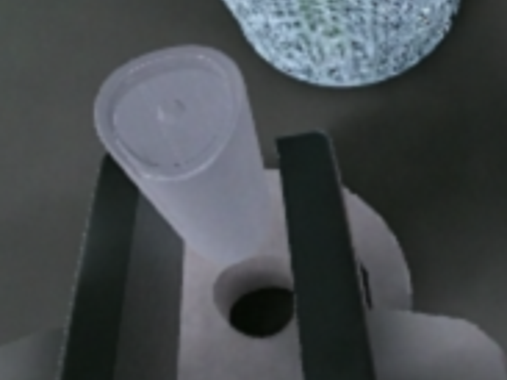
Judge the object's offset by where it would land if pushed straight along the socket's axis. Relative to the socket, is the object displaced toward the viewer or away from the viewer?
Away from the viewer
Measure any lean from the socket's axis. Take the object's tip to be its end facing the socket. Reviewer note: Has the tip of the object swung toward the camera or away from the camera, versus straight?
The tip has swung 8° away from the camera.
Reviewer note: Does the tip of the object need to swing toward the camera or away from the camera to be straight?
The tip needs to swing 8° toward the camera.
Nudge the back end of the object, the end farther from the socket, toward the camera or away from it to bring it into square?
Away from it
